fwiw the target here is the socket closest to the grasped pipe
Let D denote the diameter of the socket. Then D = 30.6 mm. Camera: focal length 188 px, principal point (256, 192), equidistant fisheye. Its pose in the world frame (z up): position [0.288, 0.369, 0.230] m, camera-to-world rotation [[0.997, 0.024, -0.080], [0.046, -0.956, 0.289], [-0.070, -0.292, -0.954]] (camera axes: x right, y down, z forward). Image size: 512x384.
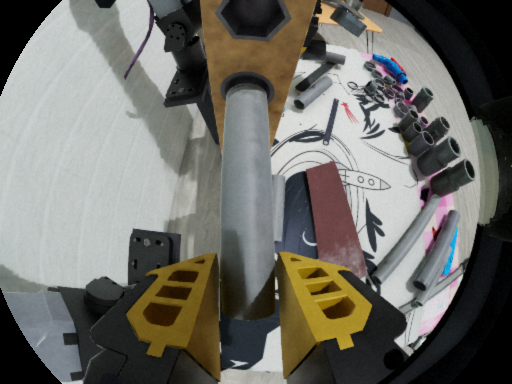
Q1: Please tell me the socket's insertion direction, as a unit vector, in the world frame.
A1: [0.02, 1.00, 0.00]

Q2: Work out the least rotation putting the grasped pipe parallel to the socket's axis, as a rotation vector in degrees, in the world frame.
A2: [-3, 0, -5]

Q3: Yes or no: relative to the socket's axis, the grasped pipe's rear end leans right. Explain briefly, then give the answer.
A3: Leading end at (246, 97)
50 mm back along its center line: (246, 166)
If it were straight, that would be at (238, 164)
The difference has a component of 8.5 px right
At about 1.89 px/mm, that's 8.5 / 1.89 = 4.5 mm
Its rear end leans asin(4.5 / 50) = 5° that way, so its leading end points left
Answer: yes

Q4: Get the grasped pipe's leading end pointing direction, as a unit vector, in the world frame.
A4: [-0.06, 1.00, 0.04]

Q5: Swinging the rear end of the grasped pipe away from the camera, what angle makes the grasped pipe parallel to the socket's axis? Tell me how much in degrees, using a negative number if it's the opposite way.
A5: -1

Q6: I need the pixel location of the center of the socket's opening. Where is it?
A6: (247, 92)

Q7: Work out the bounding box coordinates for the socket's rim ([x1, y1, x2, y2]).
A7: [224, 75, 270, 107]

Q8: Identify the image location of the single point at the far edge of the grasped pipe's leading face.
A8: (244, 109)

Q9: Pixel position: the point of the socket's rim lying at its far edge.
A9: (245, 106)

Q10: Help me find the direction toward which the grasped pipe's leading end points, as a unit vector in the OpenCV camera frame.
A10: [-0.02, -0.97, 0.25]

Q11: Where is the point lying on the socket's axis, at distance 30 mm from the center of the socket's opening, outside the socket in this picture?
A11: (242, 126)

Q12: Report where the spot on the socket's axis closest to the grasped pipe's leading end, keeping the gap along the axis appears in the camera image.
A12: (246, 97)

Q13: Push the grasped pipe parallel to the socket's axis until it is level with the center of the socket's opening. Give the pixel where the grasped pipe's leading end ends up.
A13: (247, 92)

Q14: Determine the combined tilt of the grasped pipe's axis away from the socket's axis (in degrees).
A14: 5
